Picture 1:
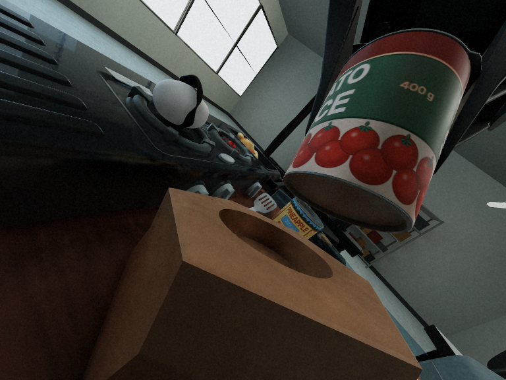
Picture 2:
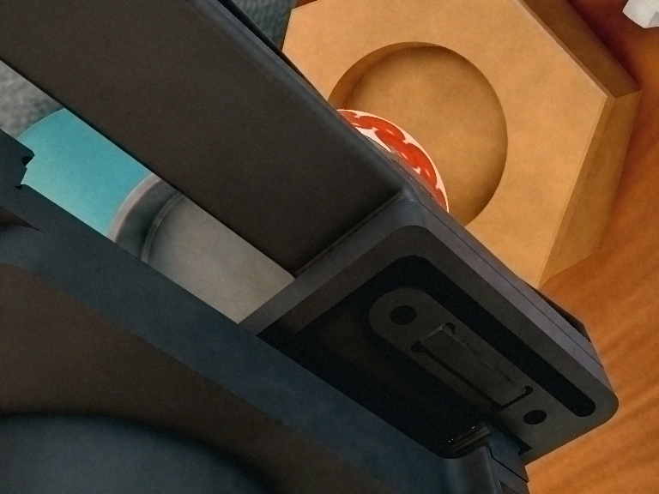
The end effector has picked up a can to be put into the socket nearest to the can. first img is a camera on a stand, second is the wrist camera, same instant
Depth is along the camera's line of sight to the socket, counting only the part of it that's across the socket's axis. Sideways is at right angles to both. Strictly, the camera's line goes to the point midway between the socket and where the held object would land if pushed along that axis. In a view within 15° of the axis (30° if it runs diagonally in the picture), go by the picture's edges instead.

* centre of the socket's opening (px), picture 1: (273, 236)
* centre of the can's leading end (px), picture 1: (335, 204)
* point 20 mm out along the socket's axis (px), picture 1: (289, 205)
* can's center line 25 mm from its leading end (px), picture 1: (352, 166)
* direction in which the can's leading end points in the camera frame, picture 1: [-0.49, 0.86, -0.15]
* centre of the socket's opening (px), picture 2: (407, 144)
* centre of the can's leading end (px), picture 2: (344, 214)
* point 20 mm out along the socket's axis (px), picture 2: (385, 146)
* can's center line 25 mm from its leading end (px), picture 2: (320, 235)
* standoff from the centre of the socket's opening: 31.7 mm
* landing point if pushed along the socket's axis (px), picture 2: (383, 204)
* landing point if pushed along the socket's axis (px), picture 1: (309, 254)

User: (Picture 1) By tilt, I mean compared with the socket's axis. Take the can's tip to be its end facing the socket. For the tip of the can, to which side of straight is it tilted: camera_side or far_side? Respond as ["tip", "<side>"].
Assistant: ["tip", "camera_side"]

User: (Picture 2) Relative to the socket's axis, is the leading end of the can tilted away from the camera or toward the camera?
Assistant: away

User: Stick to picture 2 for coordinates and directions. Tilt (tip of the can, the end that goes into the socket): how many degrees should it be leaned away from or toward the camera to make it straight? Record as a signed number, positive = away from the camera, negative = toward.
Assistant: -8°
